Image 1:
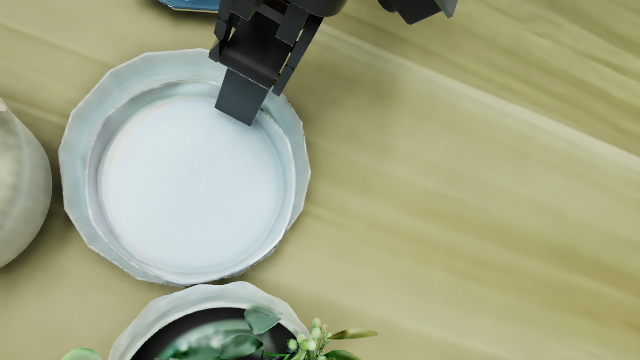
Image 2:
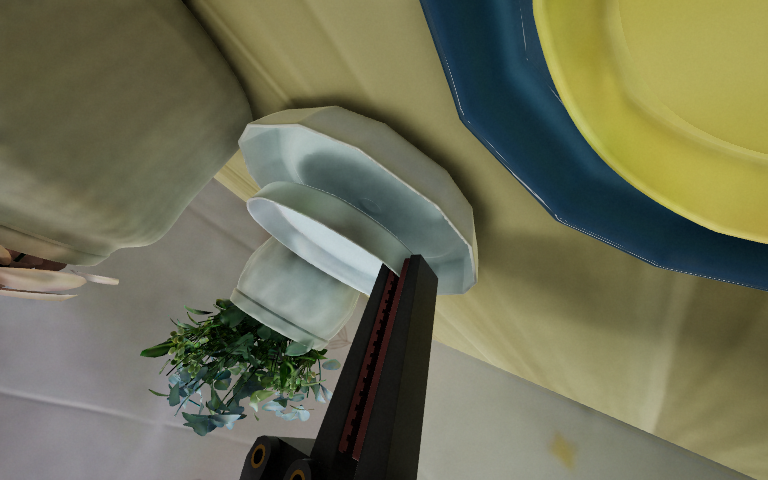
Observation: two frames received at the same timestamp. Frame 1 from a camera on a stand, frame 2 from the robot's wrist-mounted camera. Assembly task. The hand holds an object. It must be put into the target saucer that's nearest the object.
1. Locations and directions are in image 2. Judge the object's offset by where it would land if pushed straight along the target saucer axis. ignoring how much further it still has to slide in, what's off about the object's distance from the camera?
it's too far
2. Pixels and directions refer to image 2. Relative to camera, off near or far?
Far
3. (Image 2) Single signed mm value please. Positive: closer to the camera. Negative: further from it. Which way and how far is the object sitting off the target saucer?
-11.9
